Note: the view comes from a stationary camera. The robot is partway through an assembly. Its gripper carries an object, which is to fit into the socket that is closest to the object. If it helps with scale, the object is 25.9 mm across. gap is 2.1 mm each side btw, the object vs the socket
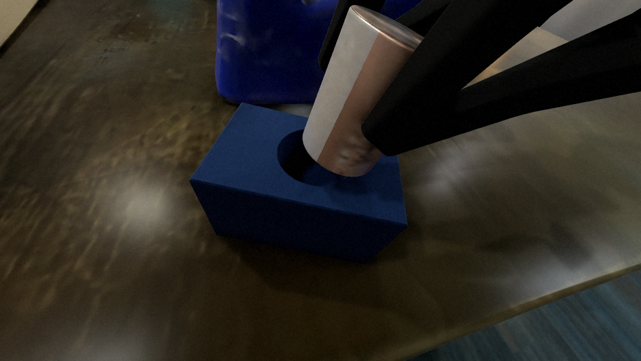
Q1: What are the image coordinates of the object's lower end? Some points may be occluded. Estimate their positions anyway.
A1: [338, 148]
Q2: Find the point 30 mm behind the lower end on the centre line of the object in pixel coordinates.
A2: [388, 57]
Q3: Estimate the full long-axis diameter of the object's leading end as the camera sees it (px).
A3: 77 px
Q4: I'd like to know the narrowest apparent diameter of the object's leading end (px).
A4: 44 px
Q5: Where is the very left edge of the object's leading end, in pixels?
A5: [303, 133]
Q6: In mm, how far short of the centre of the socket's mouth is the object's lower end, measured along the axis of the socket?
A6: 9.7 mm
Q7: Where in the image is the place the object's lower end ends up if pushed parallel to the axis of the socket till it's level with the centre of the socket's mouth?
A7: [332, 167]
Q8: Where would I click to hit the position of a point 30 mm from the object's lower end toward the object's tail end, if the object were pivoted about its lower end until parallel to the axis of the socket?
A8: [369, 54]
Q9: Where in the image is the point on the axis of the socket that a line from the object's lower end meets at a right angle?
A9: [320, 135]
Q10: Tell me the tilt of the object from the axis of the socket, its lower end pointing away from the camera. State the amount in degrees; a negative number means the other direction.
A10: -6
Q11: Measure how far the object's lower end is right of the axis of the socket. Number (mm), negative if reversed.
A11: +7.2
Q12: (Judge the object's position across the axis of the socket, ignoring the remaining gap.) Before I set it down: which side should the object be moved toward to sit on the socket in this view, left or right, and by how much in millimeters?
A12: Left, 7.2 millimeters
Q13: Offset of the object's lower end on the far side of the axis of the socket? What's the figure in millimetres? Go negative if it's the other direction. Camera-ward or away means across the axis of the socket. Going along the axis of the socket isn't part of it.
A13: -4.2
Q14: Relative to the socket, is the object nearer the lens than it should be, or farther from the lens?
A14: Nearer
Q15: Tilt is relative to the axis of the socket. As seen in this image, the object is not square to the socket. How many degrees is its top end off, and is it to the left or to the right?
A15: 9 degrees, to the right
